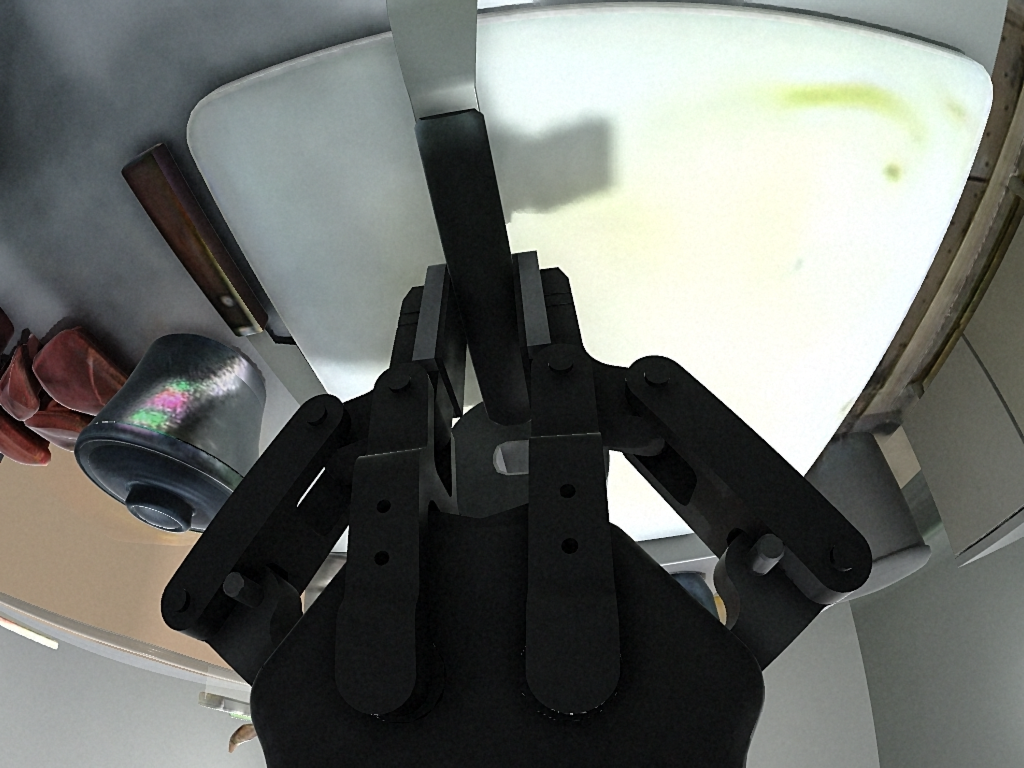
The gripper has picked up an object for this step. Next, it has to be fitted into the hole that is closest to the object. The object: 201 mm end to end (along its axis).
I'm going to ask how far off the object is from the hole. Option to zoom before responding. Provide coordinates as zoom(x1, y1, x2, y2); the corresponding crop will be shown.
zoom(330, 190, 640, 500)
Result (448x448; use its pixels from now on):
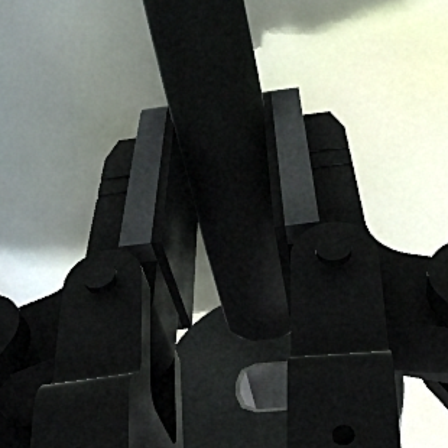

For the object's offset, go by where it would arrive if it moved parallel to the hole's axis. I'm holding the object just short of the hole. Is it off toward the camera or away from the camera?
It's off away from the camera.

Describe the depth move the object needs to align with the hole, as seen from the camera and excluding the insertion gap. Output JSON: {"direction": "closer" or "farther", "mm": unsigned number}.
{"direction": "closer", "mm": 8.3}

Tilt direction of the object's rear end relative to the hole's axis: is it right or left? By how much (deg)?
left, 1°

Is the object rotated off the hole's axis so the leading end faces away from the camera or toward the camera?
toward

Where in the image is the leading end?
(265, 328)

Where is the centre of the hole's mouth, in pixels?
(278, 385)

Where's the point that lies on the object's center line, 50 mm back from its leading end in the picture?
(228, 160)

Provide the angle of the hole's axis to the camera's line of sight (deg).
30°

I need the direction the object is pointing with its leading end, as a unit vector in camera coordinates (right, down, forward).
[0.14, 0.67, 0.73]

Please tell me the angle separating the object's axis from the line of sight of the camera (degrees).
39°

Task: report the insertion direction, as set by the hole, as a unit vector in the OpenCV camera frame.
[0.12, 0.62, 0.78]

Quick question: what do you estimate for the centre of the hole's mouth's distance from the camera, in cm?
17.4 cm

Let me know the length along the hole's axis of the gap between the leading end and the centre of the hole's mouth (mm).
13.2 mm

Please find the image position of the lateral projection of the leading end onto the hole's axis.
(272, 357)

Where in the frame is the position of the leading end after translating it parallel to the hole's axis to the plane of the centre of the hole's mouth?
(271, 357)
